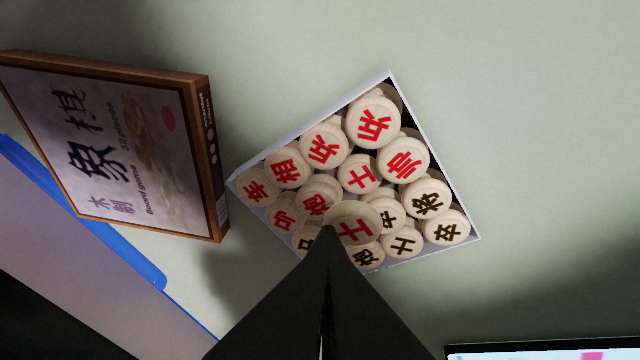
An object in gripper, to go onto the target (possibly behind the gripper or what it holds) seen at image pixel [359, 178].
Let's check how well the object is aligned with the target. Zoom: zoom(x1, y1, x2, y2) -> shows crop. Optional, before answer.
zoom(270, 100, 420, 250)
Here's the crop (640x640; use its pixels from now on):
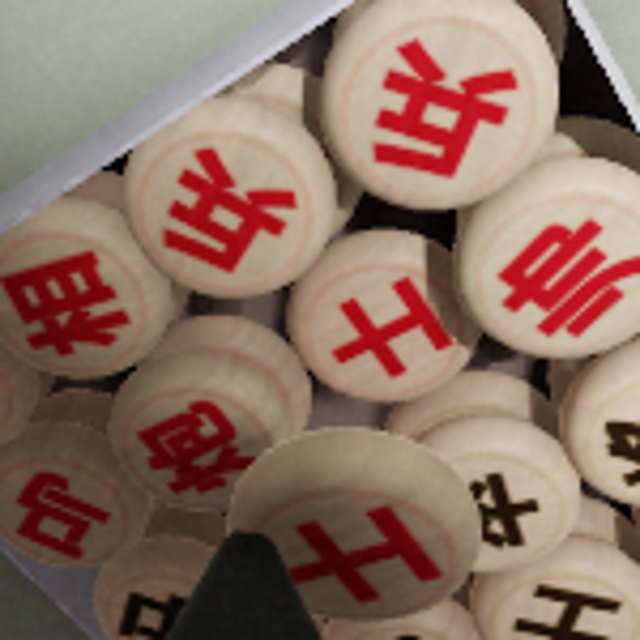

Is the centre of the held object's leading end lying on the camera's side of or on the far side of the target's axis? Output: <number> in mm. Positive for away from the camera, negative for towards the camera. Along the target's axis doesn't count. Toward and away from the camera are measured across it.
-0.9

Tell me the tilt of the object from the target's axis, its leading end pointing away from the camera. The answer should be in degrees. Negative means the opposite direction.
-8

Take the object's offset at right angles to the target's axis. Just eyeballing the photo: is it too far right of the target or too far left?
It's too far left.

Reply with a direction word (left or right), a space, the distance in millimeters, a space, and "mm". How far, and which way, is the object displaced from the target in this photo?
left 2.5 mm

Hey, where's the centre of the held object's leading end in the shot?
(354, 500)

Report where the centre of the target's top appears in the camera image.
(382, 333)

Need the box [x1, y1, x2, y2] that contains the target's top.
[291, 253, 476, 407]

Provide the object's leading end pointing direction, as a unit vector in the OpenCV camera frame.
[0.14, -0.66, 0.74]

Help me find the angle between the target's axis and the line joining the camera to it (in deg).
33°

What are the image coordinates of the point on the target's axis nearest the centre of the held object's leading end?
(376, 507)

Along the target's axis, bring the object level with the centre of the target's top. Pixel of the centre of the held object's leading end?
(364, 327)

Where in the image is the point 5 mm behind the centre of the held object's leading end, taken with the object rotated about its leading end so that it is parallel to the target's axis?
(352, 531)

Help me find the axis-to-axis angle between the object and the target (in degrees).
8°
